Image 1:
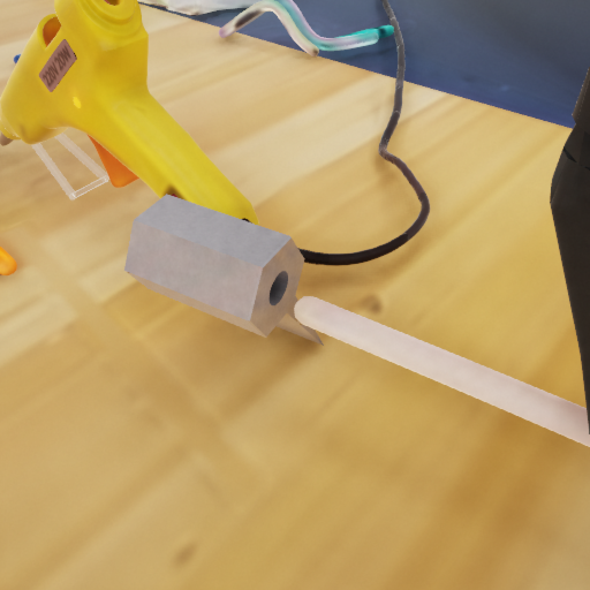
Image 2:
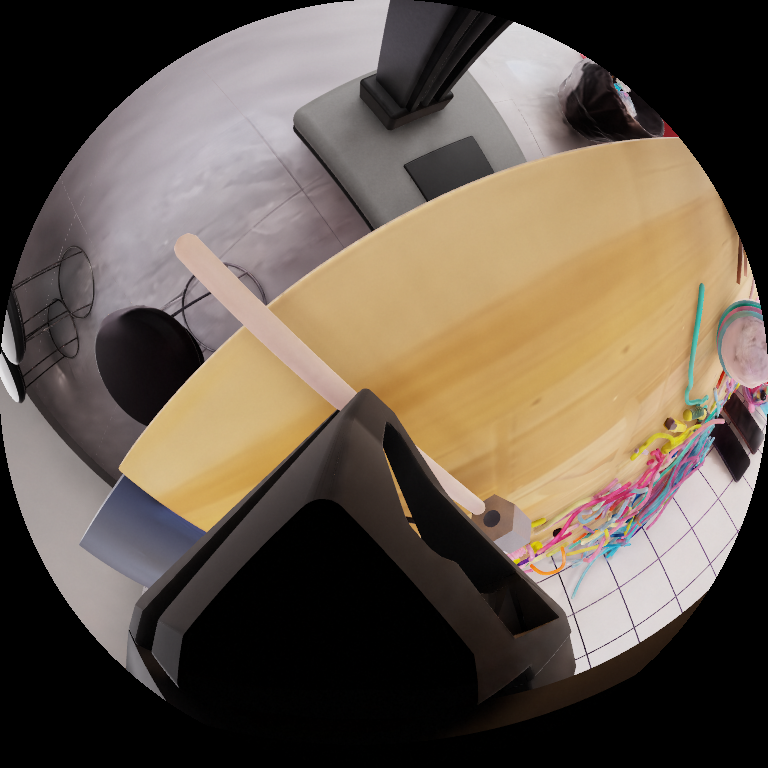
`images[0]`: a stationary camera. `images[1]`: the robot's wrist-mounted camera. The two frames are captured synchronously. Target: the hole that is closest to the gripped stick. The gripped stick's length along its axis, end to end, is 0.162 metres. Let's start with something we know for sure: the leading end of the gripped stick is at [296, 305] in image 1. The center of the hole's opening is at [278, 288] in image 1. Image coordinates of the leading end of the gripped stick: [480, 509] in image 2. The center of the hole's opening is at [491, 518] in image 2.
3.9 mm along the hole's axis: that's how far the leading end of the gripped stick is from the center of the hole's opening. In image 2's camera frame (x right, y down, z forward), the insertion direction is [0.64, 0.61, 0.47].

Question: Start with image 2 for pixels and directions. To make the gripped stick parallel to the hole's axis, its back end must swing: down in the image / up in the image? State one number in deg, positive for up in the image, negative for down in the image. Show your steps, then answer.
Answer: Leading end at [480, 509]
50 mm back along its center line: [428, 468]
If it were straight, that would be at [430, 472]
The difference has a component of 4.9 px up in the image
At about 2.16 px/mm, that's 4.9 / 2.16 = 2.3 mm
Its back end leans asin(2.3 / 50) = 3° that way, so its leading end points down in the image
=> -3

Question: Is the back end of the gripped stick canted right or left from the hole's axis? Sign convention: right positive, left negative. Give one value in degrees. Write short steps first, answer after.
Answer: Leading end at [480, 509]
50 mm back along its center line: [428, 468]
If it were straight, that would be at [430, 472]
The difference has a component of 0.7 px left
At about 2.41 px/mm, that's 0.7 / 2.41 = 0.3 mm
Its back end leans asin(0.3 / 50) = 0° that way
=> 0

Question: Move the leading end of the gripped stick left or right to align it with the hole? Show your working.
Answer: Leading end at [480, 509], hole at [491, 518]
Gap along the axis ≈ 3.9 mm
Pushed straight in, it lands at [483, 511]
Its miss has a component of 6.6 px left
Scale that way ≈ 1.87 px/mm
Offset = 6.6 / 1.87 = 3.5 mm
=> Right

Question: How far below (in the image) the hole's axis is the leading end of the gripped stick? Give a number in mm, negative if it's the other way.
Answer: -5.7
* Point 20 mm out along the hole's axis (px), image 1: [348, 314]
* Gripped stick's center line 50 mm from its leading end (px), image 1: [479, 383]
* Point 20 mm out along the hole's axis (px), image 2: [476, 508]
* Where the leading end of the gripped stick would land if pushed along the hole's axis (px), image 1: [284, 300]

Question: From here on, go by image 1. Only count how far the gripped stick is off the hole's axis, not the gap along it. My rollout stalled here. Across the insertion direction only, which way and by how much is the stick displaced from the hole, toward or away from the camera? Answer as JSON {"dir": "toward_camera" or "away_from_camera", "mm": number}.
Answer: {"dir": "away_from_camera", "mm": 6.2}

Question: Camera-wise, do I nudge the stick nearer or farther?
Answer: nearer
